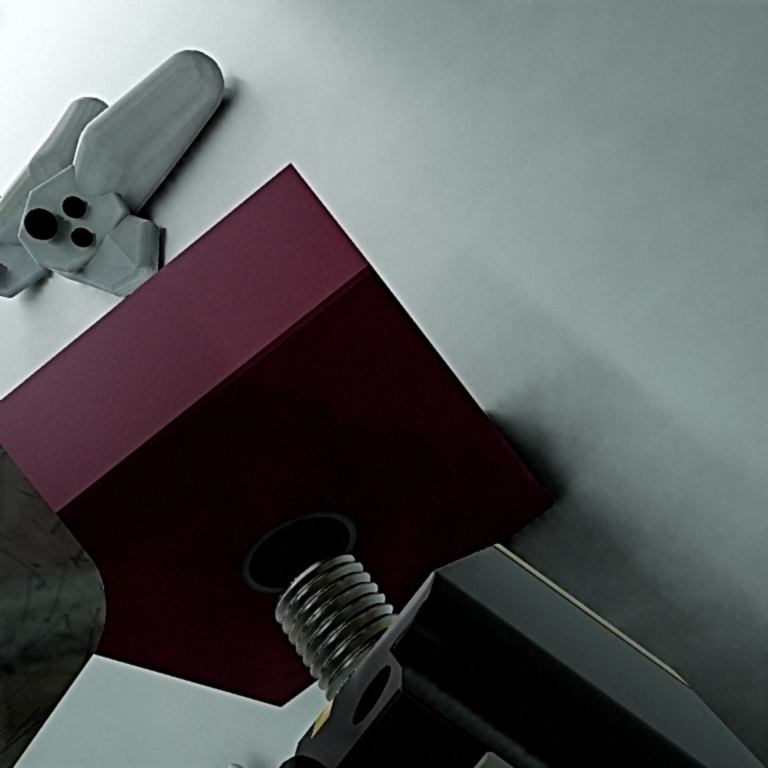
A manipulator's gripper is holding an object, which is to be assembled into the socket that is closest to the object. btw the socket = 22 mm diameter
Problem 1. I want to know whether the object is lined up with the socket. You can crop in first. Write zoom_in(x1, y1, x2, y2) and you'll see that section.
zoom_in(140, 420, 420, 700)
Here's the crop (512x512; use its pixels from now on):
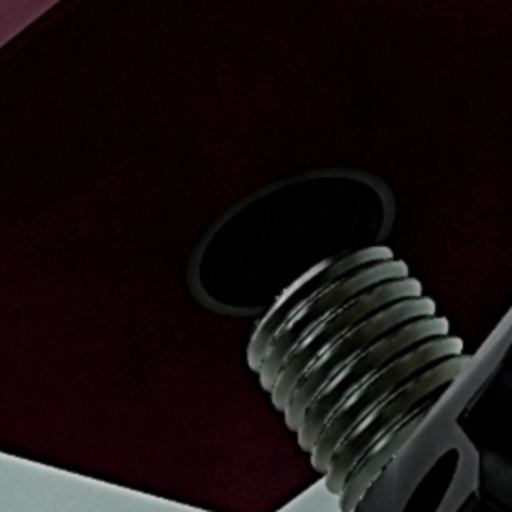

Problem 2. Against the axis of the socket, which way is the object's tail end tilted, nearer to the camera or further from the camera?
Further

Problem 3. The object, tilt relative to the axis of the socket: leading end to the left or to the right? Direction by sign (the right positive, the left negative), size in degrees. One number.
-10

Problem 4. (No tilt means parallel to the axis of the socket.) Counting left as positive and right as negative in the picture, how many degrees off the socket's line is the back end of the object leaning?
-10°

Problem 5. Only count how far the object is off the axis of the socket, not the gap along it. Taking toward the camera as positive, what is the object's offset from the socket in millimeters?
2.6 mm

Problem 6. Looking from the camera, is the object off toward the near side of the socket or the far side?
Near side

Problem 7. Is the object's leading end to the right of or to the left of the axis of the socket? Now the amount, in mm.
Left, 0.2 mm

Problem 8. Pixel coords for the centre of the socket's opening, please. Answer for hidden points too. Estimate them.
(294, 244)

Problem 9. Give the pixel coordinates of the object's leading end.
(315, 297)

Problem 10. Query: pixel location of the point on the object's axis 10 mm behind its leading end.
(367, 373)

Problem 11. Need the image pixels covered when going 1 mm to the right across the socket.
9.0

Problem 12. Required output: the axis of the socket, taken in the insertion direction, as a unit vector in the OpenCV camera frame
[-0.41, -0.62, 0.67]

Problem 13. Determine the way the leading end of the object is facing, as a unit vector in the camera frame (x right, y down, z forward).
[-0.59, -0.65, 0.48]

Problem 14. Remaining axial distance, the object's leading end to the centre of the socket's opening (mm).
9.0 mm

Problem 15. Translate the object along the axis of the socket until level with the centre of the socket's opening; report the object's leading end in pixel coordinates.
(287, 233)

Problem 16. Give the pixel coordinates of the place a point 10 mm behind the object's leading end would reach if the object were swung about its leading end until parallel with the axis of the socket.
(349, 376)
